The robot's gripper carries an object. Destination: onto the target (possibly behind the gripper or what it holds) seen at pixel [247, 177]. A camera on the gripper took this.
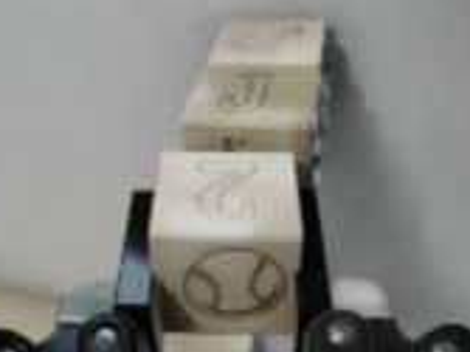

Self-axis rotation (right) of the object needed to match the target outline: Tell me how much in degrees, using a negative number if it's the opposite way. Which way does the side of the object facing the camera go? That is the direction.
-5

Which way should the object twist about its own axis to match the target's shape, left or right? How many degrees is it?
5° left

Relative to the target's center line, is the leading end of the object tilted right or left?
left

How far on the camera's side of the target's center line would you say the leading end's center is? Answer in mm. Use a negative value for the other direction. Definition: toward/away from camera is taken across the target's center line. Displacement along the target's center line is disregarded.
-5.1

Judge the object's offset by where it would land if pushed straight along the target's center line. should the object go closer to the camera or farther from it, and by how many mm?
closer to the camera, 5.1 mm

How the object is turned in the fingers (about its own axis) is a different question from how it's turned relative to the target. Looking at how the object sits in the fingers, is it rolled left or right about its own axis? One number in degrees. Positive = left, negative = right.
-2
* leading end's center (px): (226, 201)
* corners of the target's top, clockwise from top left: (177, 121), (312, 125), (313, 228), (189, 222)
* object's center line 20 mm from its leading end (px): (225, 257)
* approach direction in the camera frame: [0.17, -0.37, 0.91]
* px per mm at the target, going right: 4.2
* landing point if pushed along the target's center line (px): (230, 189)
